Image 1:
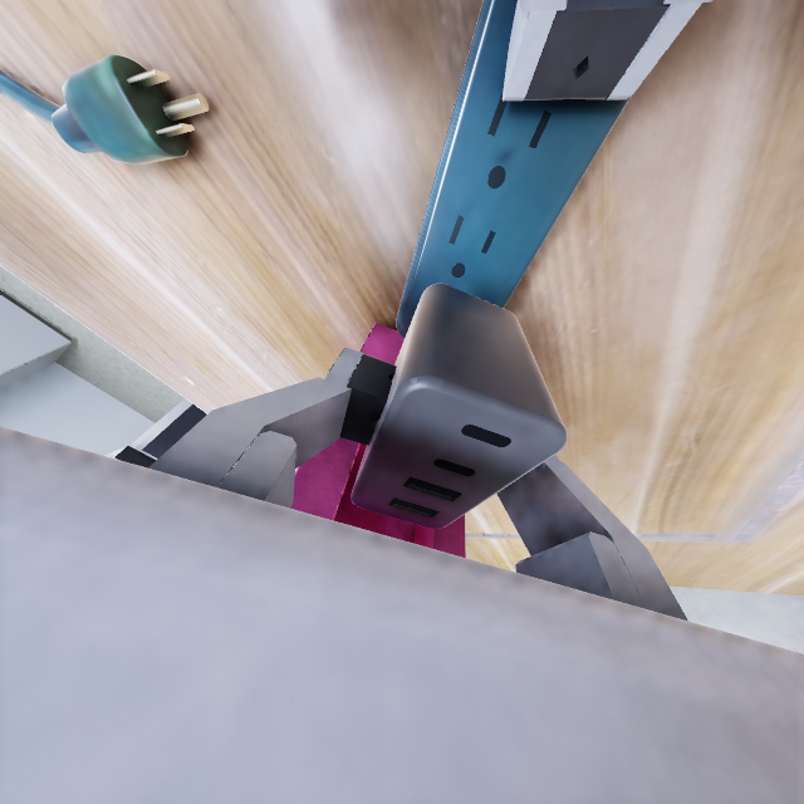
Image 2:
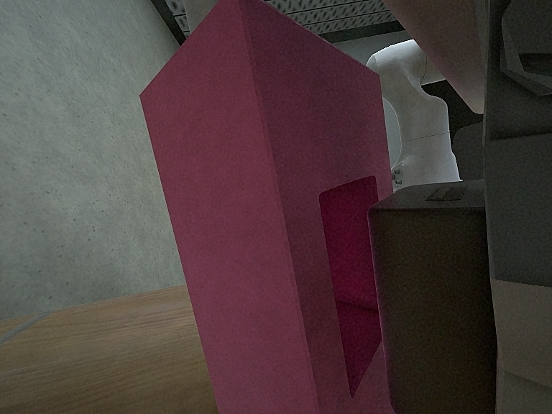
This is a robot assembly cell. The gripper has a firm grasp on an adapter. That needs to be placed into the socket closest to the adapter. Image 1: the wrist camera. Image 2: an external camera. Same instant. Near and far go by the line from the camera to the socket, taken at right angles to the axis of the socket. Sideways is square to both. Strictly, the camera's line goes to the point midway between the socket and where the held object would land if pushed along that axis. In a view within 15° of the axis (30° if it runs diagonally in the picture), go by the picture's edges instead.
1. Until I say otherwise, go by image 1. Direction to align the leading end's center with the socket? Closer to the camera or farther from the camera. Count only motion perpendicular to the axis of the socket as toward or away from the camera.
Closer

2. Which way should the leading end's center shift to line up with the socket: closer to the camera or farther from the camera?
Closer

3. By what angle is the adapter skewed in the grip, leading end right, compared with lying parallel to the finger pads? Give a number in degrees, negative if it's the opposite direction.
0

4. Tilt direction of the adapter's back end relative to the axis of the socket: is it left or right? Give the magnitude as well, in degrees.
Right, 1°

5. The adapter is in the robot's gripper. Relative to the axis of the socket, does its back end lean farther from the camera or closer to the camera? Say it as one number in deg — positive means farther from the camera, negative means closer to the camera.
+1
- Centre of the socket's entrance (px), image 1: (396, 471)
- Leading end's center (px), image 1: (404, 458)
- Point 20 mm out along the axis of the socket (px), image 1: (413, 443)
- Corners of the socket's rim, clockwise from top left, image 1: (370, 412), (440, 435), (432, 553), (330, 525)
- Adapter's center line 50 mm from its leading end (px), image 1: (479, 346)
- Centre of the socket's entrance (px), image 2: (365, 269)
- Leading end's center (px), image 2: (394, 284)
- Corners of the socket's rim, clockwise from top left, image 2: (317, 192), (375, 173), (393, 315), (351, 400)
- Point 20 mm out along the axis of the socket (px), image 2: (465, 283)
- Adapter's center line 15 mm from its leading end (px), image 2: (478, 300)
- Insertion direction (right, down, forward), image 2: [-0.73, 0.05, 0.68]
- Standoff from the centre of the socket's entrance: 7 mm
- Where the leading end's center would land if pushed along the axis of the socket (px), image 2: (365, 279)
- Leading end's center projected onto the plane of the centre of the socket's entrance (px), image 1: (399, 467)
